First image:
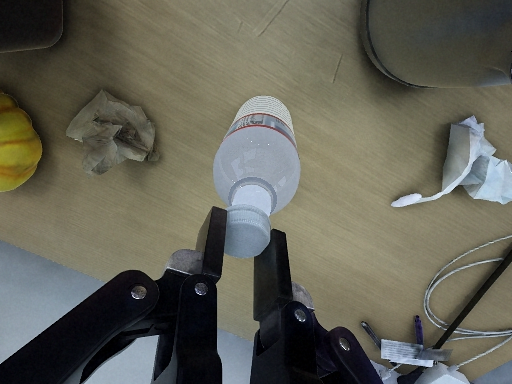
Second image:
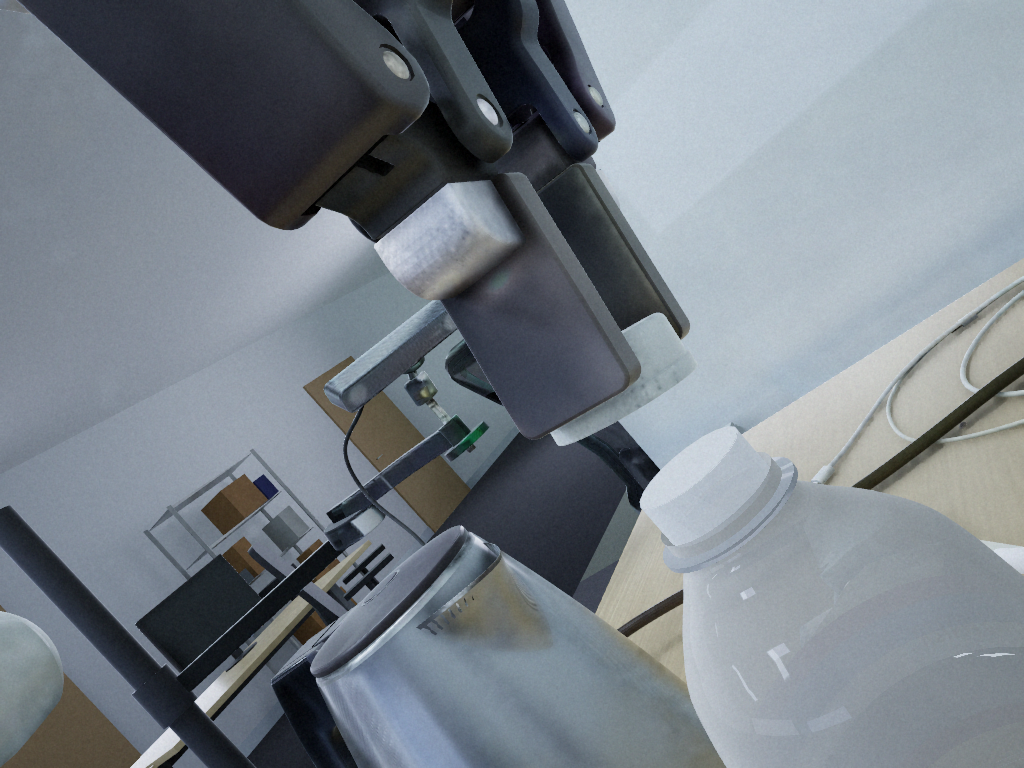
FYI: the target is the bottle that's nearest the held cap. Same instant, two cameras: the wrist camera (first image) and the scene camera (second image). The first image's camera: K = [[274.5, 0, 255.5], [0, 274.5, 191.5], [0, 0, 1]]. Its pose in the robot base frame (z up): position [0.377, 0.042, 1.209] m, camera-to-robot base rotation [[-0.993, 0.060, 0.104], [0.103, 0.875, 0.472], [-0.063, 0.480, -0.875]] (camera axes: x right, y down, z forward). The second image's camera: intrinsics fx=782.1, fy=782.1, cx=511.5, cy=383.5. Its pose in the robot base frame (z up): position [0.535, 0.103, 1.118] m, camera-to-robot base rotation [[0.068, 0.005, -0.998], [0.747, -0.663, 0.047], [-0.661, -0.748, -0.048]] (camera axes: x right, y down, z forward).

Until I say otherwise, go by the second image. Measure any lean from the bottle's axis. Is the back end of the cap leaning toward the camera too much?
No
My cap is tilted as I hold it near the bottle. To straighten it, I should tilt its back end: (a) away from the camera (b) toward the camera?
b
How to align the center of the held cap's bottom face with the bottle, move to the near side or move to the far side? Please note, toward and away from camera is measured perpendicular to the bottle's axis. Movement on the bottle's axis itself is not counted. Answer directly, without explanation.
far side
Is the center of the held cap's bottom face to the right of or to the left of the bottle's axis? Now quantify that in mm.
left, 0.8 mm
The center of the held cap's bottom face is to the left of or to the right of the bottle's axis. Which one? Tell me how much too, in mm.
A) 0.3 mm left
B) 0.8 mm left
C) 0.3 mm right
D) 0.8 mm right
B
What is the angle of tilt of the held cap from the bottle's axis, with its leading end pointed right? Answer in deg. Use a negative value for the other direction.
-10
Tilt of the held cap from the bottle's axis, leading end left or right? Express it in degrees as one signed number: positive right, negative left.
-10
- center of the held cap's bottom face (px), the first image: (243, 224)
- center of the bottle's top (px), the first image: (251, 209)
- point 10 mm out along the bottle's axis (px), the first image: (249, 219)
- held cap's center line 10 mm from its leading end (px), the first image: (242, 239)
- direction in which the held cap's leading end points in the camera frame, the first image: [0.01, -0.63, 0.77]
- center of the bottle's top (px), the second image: (686, 466)
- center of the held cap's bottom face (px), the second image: (627, 405)
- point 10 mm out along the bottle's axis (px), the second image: (650, 425)
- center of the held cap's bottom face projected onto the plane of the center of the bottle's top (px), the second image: (686, 472)
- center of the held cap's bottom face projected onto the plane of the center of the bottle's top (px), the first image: (246, 207)
